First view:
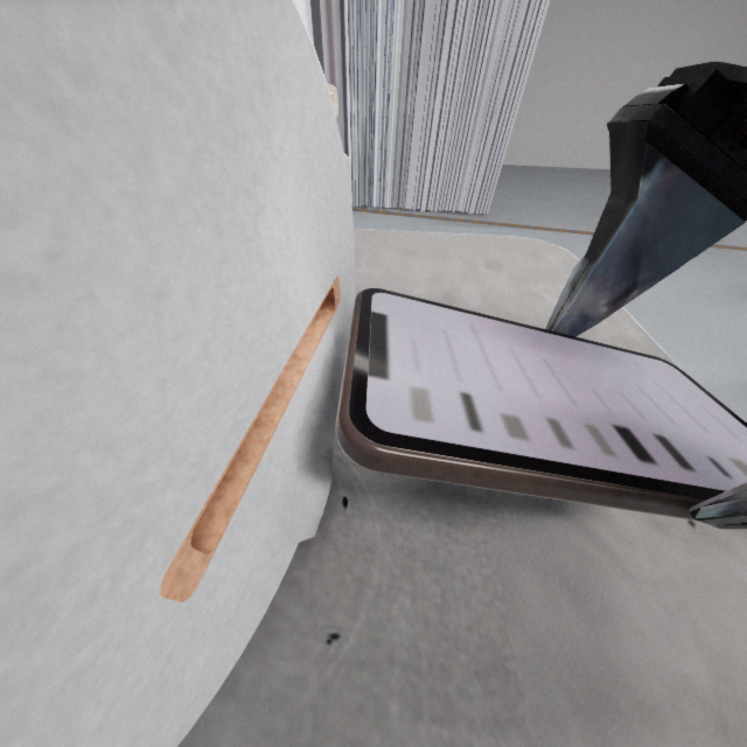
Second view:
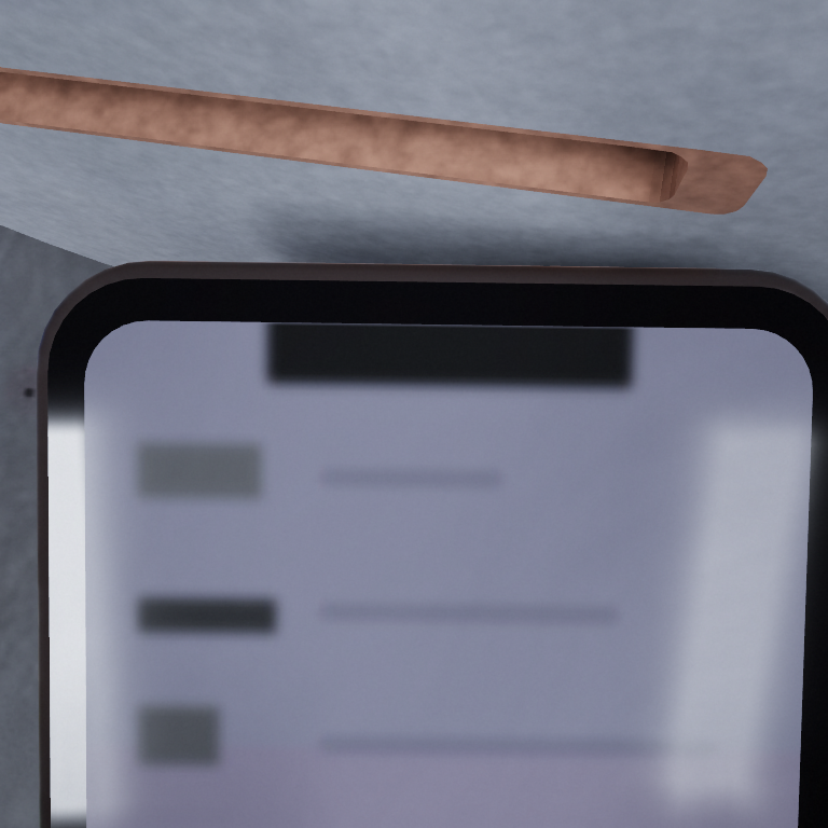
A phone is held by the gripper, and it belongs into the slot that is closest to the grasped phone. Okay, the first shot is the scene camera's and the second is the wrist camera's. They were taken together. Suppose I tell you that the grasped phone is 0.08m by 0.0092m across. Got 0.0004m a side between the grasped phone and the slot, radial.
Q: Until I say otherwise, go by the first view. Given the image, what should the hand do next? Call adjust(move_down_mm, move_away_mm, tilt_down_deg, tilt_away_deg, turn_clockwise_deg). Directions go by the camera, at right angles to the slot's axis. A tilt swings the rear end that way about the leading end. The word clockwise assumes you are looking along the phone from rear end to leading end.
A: adjust(11.5, -16.7, -2, -15, -7)
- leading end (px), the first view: [347, 347]
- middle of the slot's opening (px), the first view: [290, 378]
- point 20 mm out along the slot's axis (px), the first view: [364, 391]
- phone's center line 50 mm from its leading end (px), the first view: [491, 377]
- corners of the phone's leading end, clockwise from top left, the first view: [357, 287], [337, 424], [331, 446], [353, 306]
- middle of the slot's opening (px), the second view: [269, 130]
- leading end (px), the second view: [448, 268]
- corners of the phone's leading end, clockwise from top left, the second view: [86, 256], [813, 266], [771, 278], [120, 269]
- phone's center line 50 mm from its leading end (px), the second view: [441, 757]
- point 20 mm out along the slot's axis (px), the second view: [225, 320]
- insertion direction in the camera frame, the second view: [0.18, -0.97, 0.15]
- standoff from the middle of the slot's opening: 10.1 mm
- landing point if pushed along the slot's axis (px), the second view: [466, 175]
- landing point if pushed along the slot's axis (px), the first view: [317, 342]
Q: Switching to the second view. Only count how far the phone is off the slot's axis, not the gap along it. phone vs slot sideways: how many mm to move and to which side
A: 20.3 mm, left
